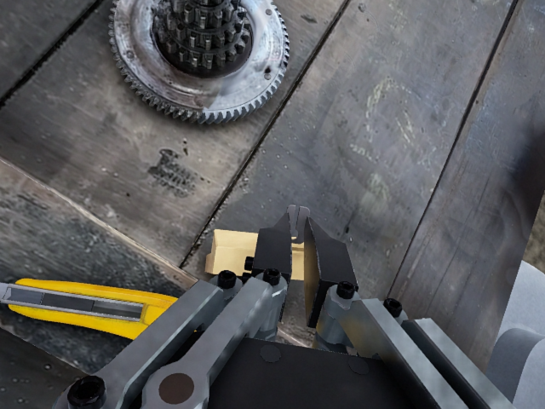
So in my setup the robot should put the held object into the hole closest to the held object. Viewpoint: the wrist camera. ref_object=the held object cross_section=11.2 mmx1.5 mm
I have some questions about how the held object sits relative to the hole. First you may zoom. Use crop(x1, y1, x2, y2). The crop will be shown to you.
crop(240, 180, 340, 280)
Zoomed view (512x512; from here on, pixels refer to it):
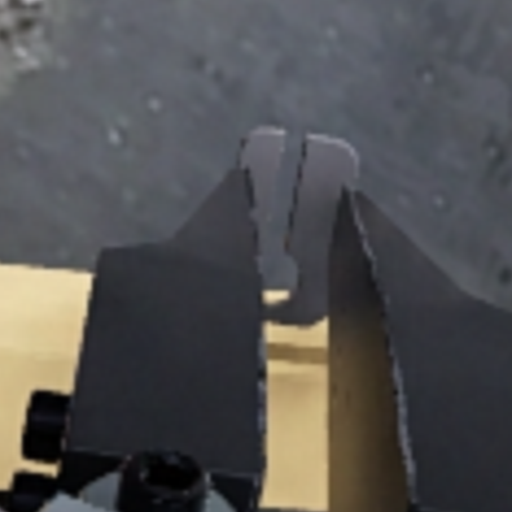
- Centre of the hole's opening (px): (272, 351)
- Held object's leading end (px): (267, 321)
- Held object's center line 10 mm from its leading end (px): (285, 224)
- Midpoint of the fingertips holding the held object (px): (288, 195)
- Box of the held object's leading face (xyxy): [212, 309, 322, 332]
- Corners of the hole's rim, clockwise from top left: (191, 335), (337, 349), (353, 367), (203, 354)
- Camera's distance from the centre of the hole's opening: 17.0 cm
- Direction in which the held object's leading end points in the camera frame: [-0.16, 0.95, 0.26]
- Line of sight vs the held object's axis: 69.0°
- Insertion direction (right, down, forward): [-0.16, 0.97, 0.19]
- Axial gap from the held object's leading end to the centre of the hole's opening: 3 mm
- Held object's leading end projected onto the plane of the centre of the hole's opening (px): (261, 350)
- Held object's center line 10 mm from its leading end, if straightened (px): (285, 222)

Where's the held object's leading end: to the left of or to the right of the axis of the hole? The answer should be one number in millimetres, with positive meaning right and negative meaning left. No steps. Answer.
-1

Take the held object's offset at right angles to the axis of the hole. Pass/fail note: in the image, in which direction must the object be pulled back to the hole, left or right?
Right

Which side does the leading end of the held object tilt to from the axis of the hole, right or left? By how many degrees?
0.6° left

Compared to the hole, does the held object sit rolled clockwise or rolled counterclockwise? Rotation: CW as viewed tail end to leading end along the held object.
Clockwise
